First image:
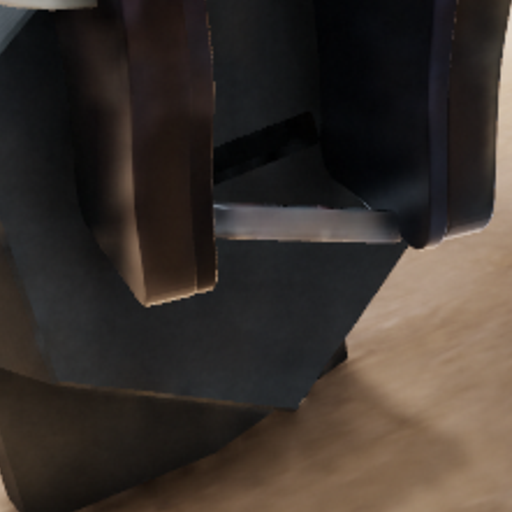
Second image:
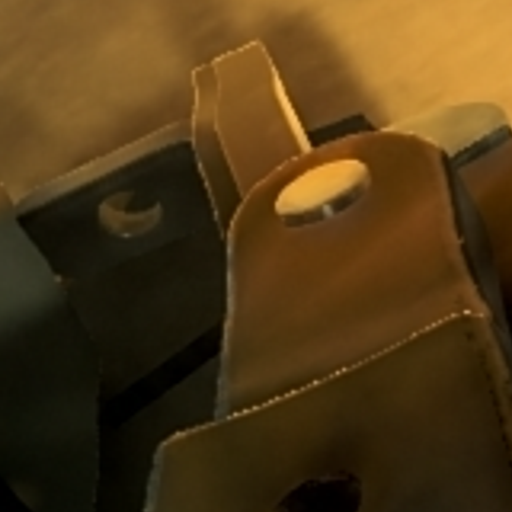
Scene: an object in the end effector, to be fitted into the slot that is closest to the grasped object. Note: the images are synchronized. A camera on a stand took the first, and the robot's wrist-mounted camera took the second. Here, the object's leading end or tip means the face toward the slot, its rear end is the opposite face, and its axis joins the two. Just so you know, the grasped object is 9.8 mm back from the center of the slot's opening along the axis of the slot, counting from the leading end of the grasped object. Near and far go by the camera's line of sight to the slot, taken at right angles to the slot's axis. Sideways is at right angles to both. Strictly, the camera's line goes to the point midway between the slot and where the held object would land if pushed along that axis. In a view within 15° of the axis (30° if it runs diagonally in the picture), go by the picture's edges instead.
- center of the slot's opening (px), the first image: (220, 163)
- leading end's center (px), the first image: (258, 219)
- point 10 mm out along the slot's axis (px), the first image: (271, 162)
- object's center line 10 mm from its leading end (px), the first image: (316, 224)
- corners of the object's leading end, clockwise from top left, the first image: (156, 198), (352, 207), (350, 237), (155, 231)
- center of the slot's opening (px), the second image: (211, 342)
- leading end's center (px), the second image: (164, 235)
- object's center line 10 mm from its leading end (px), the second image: (97, 167)
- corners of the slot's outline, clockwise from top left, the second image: (103, 404), (309, 252), (324, 274), (112, 429)
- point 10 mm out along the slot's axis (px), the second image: (149, 284)
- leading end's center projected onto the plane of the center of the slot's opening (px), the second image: (222, 294)
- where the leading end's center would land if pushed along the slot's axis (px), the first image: (209, 216)
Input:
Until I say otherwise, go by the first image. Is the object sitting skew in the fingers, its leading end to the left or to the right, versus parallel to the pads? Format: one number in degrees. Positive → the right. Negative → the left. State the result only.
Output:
-9.6
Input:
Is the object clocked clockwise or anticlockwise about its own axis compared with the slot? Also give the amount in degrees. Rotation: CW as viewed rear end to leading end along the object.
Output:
21.9 degrees clockwise
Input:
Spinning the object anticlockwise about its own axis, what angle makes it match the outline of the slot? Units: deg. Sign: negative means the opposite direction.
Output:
21.9
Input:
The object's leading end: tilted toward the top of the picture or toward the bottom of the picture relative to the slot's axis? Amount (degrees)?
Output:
1.4 degrees up
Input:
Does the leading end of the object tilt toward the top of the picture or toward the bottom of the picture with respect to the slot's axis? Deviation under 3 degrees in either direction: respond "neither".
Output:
neither
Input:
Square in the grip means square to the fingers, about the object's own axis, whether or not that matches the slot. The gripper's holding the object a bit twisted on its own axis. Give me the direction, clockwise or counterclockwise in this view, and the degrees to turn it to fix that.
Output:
Counterclockwise, 13.3°
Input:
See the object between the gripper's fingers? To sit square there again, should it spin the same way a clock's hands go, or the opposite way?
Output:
It should spin the opposite way to a clock's hands, by 13.3°.
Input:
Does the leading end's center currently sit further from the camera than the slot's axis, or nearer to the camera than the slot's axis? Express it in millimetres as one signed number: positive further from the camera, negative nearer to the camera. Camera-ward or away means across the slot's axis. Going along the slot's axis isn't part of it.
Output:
-1
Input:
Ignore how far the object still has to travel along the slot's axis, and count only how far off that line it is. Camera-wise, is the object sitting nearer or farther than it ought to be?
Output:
nearer
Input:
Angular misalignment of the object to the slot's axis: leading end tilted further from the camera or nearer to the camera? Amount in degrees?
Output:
0.6 degrees nearer
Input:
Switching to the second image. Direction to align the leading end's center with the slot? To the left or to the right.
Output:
left
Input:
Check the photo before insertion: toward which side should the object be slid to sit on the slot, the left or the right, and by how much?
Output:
The left, 4 mm
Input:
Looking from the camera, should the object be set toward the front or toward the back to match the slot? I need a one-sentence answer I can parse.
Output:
It should be set toward the front.
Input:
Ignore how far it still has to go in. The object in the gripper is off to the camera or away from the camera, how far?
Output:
Away from the camera, 4 mm.
